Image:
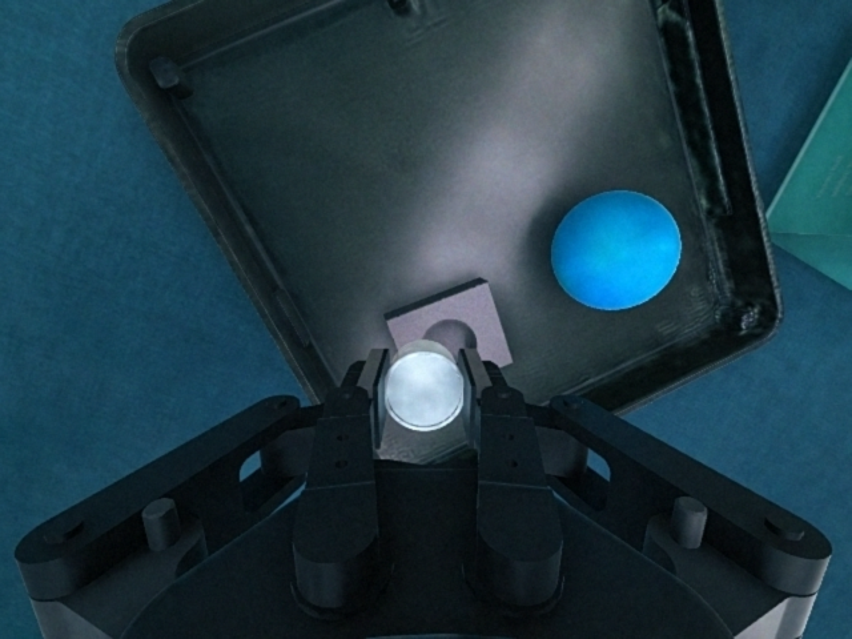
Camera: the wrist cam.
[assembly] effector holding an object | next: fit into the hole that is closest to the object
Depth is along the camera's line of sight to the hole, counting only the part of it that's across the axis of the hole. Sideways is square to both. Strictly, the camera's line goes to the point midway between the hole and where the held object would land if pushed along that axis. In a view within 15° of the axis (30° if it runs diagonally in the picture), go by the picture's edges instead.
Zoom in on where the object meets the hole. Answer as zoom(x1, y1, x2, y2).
zoom(280, 260, 550, 530)
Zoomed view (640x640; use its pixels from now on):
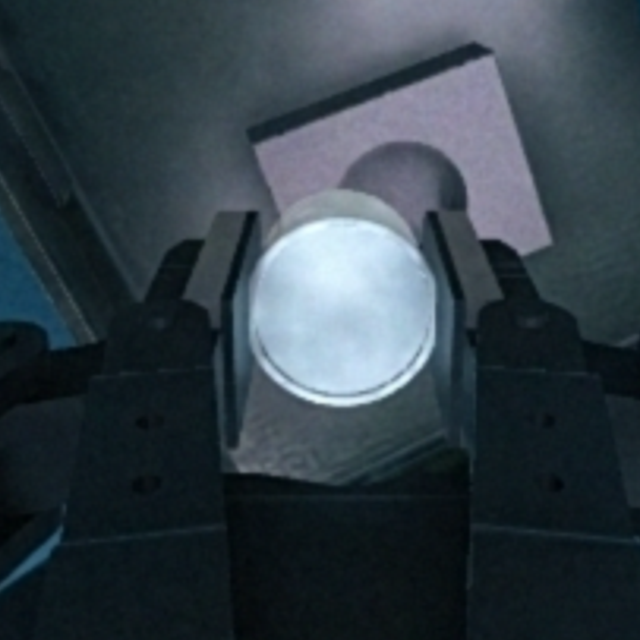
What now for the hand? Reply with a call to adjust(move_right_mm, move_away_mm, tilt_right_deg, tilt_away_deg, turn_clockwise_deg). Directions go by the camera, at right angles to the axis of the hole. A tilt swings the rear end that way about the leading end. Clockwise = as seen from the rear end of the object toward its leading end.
adjust(16.9, 21.7, 6, 7, 0)
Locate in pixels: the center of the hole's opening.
(401, 208)
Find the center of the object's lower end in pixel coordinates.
(340, 265)
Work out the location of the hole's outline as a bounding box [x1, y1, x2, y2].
[333, 140, 467, 273]
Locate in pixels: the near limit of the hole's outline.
(367, 151)
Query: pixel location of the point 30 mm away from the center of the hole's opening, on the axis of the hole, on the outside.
(430, 247)
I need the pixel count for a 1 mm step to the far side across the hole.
3.8
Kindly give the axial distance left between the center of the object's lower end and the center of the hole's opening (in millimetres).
65.3 mm
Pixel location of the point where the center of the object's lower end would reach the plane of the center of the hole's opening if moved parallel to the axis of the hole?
(299, 171)
